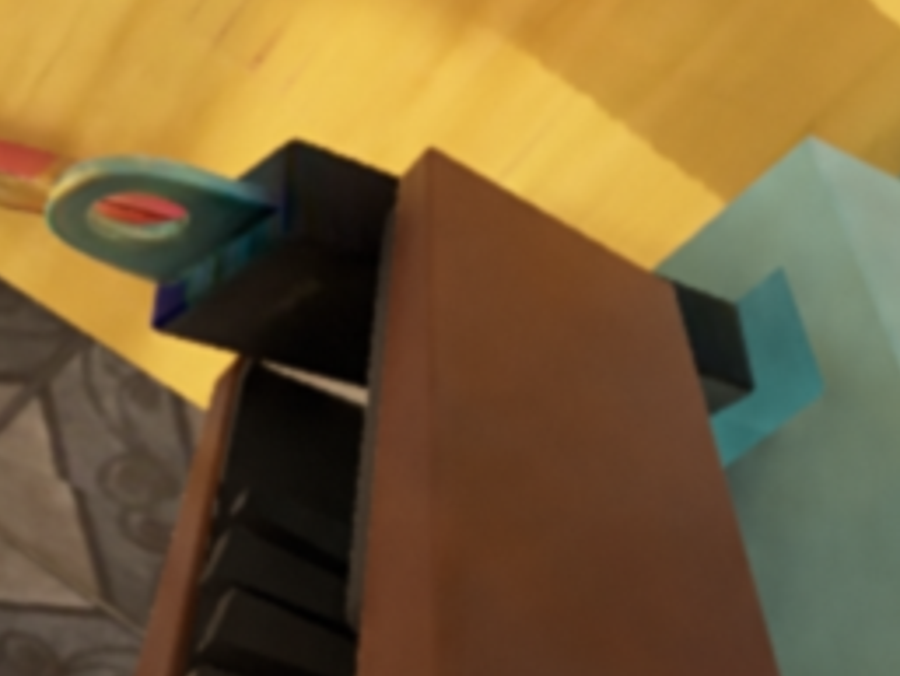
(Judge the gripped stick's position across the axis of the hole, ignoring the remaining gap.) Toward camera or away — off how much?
4.5 mm away from the camera.

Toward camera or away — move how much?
4.5 mm toward the camera.

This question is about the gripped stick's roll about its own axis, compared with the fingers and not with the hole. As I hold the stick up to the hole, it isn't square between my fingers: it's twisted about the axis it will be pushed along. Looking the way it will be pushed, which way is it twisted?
Clockwise

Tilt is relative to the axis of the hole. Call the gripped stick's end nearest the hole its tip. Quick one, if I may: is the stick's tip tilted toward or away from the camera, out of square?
Away

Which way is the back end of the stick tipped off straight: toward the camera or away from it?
The back end is tipped toward the camera.

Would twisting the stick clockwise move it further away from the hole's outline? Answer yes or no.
Yes

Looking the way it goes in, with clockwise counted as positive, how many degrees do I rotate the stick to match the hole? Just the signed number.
-7

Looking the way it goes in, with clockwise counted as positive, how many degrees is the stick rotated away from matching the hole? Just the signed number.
+7
